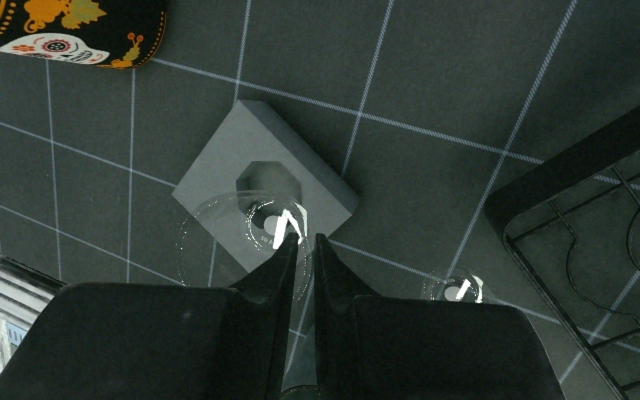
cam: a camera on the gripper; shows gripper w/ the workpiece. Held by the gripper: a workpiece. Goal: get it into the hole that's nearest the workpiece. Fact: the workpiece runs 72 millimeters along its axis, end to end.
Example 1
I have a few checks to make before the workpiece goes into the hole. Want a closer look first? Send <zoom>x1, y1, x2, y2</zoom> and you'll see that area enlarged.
<zoom>170, 90, 420, 340</zoom>
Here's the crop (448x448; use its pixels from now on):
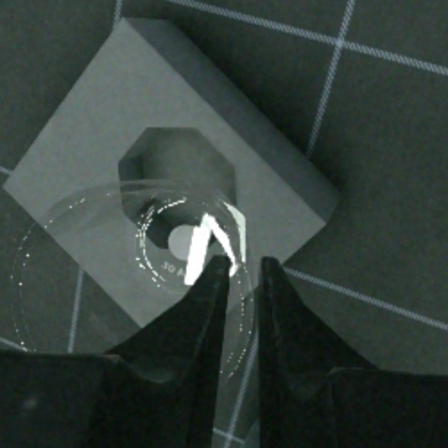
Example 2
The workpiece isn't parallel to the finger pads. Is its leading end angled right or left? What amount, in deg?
right, 5 degrees
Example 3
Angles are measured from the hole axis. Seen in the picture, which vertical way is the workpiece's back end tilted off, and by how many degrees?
Up, 7°
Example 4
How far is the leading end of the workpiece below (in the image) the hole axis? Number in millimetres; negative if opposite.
15
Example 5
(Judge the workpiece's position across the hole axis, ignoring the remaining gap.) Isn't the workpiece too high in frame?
No
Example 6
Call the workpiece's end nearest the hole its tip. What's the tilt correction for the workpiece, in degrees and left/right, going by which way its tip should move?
12° right
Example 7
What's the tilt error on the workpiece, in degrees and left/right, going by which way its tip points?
12° left
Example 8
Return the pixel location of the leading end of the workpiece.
[190, 239]
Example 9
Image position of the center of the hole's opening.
[176, 190]
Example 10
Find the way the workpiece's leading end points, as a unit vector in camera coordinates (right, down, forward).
[0.07, -0.16, 0.98]
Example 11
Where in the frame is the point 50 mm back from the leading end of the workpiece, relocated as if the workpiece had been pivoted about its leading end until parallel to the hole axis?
[122, 295]
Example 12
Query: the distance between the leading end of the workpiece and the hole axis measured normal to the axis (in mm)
19 mm
